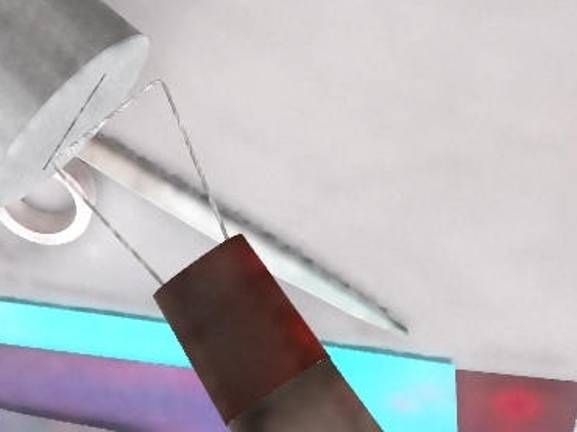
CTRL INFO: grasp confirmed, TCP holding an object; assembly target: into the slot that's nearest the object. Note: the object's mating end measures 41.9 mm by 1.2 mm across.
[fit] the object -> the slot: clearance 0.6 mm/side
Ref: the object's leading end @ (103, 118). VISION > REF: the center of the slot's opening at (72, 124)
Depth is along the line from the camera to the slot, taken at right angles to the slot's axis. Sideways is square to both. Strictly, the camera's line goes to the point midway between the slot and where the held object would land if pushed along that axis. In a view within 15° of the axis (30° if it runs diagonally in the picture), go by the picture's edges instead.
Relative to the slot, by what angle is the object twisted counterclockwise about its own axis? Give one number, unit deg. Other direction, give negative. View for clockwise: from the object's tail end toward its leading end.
-30

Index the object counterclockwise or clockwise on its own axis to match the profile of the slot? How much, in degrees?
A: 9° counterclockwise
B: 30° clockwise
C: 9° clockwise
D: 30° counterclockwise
D

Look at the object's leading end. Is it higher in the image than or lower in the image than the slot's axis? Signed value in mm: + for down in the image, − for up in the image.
-7.6

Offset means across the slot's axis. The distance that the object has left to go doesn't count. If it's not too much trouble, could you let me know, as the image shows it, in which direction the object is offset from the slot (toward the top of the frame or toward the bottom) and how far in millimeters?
Toward the top of the frame, 7.6 mm

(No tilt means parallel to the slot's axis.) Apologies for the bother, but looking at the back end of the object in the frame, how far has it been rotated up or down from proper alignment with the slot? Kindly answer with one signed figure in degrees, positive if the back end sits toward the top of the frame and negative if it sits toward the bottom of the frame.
-13°

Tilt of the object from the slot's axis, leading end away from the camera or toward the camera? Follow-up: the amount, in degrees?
19° away

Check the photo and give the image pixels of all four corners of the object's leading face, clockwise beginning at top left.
(50, 159), (157, 76), (158, 77), (51, 160)

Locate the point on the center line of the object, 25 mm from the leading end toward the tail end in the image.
(148, 188)

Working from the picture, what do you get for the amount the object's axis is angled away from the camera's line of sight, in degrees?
60

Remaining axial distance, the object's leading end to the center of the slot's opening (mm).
6.1 mm

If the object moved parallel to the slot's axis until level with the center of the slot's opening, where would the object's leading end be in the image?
(88, 104)

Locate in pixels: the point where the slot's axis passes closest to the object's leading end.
(87, 138)

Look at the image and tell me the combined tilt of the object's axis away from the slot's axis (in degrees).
23
